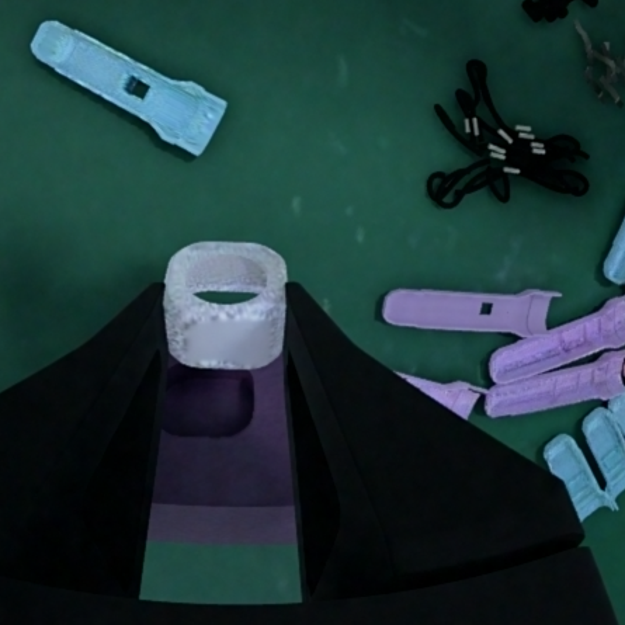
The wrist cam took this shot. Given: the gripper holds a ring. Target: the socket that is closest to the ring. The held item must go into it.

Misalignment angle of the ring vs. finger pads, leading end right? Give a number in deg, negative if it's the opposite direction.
-1.3
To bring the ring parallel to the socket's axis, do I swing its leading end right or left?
right
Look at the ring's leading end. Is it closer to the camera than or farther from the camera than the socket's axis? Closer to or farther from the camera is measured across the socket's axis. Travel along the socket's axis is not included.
closer
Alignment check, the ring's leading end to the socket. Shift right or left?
left
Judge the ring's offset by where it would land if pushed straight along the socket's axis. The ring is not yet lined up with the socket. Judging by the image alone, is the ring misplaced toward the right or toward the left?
Toward the right
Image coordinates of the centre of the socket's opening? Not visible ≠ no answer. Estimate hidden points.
x=204, y=397
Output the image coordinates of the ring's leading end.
x=225, y=325
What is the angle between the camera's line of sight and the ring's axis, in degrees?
43.8
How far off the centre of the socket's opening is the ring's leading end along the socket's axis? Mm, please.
42 mm
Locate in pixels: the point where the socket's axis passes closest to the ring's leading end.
x=189, y=299
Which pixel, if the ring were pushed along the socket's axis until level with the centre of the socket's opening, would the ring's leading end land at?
x=235, y=422
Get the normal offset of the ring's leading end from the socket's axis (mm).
13
